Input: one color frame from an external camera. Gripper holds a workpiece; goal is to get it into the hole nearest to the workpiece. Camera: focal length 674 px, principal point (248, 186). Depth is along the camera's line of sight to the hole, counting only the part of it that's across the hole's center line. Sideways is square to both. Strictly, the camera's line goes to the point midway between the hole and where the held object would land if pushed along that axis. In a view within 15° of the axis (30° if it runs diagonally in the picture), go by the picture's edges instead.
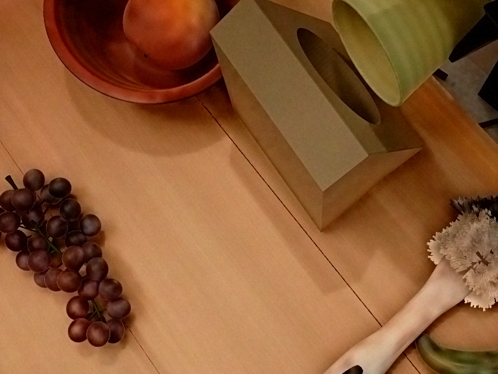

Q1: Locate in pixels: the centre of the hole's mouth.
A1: (339, 75)
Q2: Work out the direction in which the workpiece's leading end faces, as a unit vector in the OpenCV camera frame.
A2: [-0.85, 0.53, -0.02]
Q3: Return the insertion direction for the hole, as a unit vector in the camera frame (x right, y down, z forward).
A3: [-0.70, 0.58, 0.42]
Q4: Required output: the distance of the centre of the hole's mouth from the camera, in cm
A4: 44.7 cm
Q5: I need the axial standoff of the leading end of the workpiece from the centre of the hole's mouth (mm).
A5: 21.4 mm
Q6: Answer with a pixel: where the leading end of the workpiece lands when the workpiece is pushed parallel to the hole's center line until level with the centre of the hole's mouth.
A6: (339, 75)
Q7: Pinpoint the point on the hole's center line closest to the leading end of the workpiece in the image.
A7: (365, 53)
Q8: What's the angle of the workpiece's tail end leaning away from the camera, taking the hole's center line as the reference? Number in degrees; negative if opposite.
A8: 26
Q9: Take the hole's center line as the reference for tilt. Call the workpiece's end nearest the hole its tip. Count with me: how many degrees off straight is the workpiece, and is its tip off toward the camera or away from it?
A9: 26 degrees, toward the camera.
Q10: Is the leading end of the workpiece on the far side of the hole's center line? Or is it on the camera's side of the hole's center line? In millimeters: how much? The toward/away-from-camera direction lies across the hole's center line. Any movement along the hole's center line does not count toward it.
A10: Unclear from this view: probably between 3.0 mm to the camera's side and 9.0 mm to the far side. I'd look again from closer, or from another side.
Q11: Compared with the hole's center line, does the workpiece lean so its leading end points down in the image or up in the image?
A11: Up
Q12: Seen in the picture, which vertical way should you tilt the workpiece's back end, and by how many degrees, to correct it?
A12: Up, 9°
